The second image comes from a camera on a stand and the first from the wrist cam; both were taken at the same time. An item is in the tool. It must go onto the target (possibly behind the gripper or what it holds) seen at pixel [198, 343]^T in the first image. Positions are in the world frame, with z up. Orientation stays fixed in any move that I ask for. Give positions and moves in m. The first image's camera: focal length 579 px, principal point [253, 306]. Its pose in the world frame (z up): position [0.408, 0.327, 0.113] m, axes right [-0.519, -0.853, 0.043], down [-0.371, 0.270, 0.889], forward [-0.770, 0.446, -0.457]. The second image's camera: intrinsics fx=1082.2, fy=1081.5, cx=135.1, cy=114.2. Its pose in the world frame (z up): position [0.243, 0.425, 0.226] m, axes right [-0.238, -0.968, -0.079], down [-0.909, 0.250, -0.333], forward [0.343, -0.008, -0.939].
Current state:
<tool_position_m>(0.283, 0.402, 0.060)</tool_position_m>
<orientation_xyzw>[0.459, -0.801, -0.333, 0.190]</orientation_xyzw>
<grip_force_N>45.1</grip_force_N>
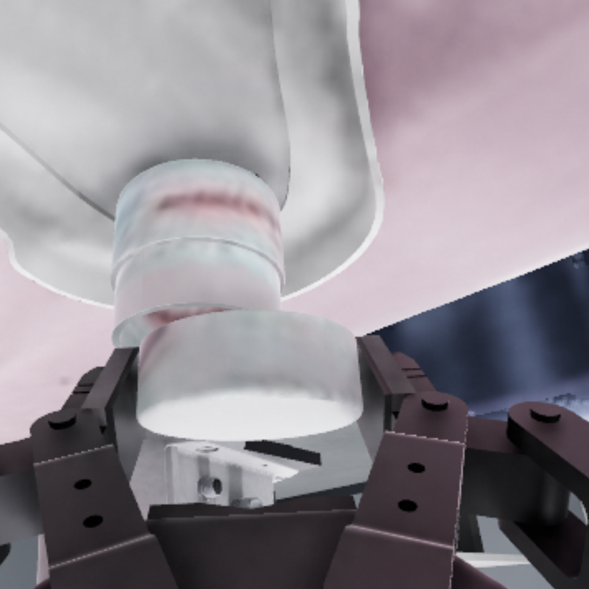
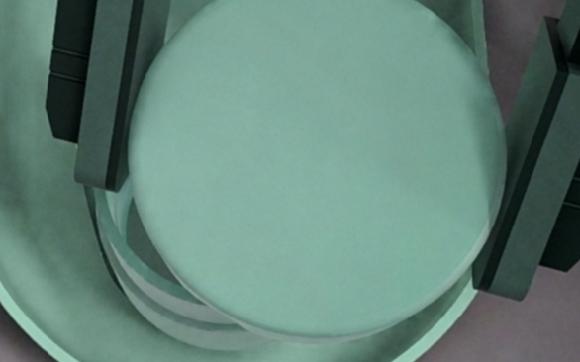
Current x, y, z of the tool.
(0.283, 0.402, 0.060)
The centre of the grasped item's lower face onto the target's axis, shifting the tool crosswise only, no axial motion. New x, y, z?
(0.287, 0.415, 0.060)
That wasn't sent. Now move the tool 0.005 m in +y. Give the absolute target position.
(0.283, 0.407, 0.060)
